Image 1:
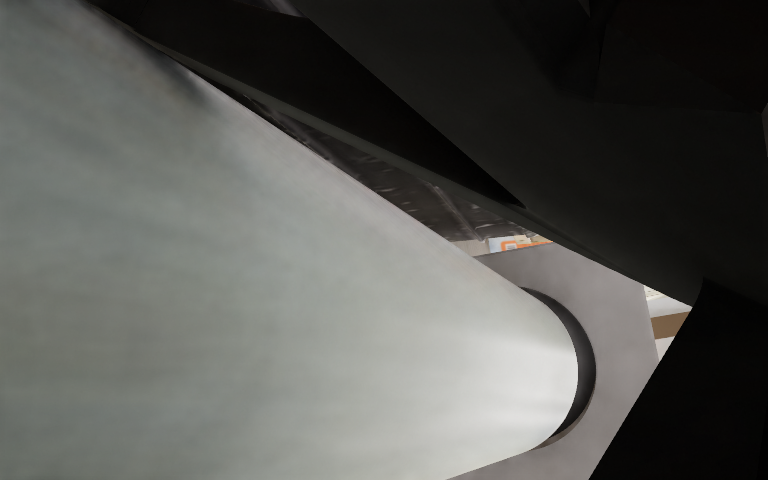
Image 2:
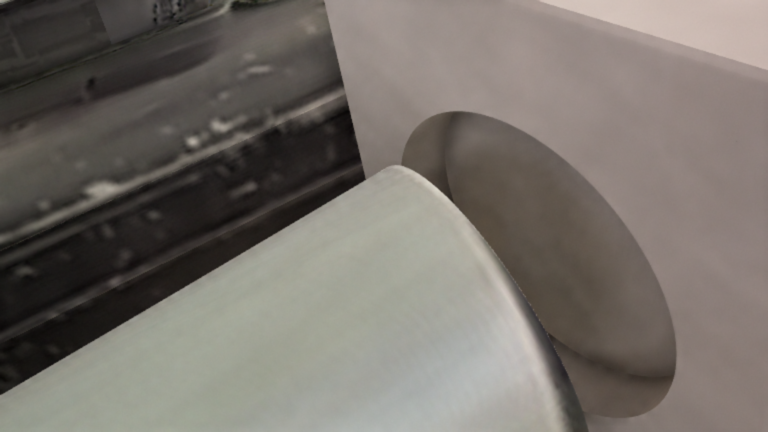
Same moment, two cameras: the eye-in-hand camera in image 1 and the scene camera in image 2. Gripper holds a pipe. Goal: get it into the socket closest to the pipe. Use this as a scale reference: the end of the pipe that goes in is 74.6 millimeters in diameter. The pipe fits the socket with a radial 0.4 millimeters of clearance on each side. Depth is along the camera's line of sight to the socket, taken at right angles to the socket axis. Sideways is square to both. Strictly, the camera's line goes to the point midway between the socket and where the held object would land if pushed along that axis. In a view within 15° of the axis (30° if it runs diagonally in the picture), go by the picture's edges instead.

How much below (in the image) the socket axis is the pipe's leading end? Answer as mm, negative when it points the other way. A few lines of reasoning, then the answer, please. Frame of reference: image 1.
Leading end at [490, 368], socket at [508, 367]
Gap along the axis ≈ 11.5 mm
Pushed straight in, it lands at [494, 365]
Its miss has a component of 1.9 px up in the image
Scale that way ≈ 2.22 px/mm
Offset = 1.9 / 2.22 = 0.9 mm
So: -0.9
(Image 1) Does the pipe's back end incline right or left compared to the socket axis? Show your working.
Leading end at [490, 368]
50 mm back along its center line: [453, 363]
If it were straight, that would be at [469, 387]
The difference has a component of 16.6 px left
At about 2.69 px/mm, that's 16.6 / 2.69 = 6.2 mm
Its back end leans asin(6.2 / 50) = 7° that way, so its leading end points right
So: left
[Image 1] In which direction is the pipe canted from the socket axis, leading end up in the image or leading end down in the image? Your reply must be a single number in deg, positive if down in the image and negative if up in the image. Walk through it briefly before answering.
Leading end at [490, 368]
50 mm back along its center line: [453, 363]
If it were straight, that would be at [469, 387]
The difference has a component of 22.7 px up in the image
At about 2.75 px/mm, that's 22.7 / 2.75 = 8.3 mm
Its back end leans asin(8.3 / 50) = 10° that way, so its leading end points down in the image
So: 10
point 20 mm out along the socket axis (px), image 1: [502, 374]
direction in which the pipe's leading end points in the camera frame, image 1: [0.42, 0.22, 0.88]
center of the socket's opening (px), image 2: [519, 271]
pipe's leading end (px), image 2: [477, 318]
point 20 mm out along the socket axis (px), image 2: [451, 326]
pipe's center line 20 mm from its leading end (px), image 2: [398, 369]
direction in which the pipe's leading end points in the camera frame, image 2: [0.83, -0.50, 0.22]
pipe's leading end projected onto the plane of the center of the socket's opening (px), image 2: [514, 287]
